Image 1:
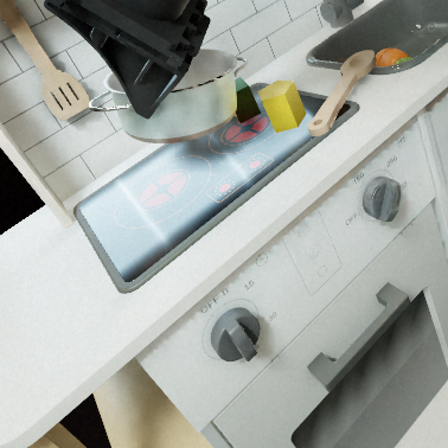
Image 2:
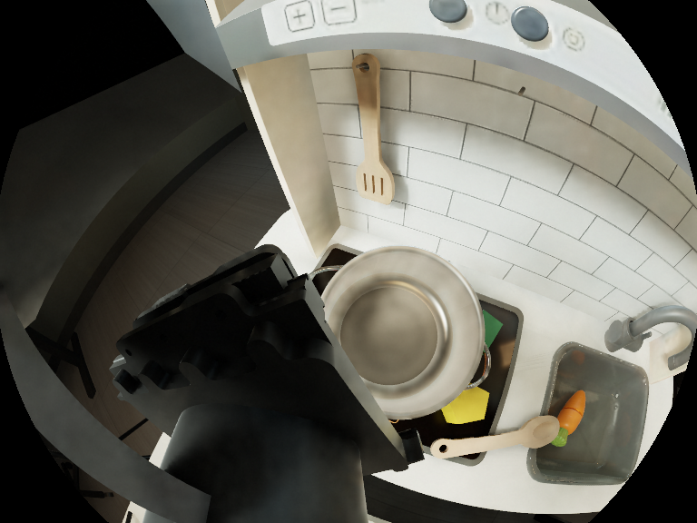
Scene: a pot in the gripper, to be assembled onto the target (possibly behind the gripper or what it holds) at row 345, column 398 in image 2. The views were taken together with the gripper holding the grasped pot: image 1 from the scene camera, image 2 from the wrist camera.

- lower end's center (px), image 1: (181, 119)
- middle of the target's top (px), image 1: (208, 158)
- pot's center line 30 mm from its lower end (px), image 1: (175, 91)
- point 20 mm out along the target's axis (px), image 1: (200, 143)
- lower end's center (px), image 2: (390, 335)
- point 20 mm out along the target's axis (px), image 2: (400, 340)
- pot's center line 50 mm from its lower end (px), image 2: (406, 329)
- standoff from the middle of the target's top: 57.1 mm
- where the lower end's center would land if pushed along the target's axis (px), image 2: (388, 350)
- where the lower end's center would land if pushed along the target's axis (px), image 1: (206, 165)
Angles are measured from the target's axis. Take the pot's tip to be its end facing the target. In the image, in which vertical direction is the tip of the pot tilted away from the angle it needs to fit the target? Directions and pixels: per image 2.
Up
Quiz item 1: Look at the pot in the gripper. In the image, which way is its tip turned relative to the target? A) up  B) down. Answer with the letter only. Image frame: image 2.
A
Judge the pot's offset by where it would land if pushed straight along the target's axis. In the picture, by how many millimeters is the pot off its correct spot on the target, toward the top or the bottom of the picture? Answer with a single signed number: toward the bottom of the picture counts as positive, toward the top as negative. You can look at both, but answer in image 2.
+5.1 mm
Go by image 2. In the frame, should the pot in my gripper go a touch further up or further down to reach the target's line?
up
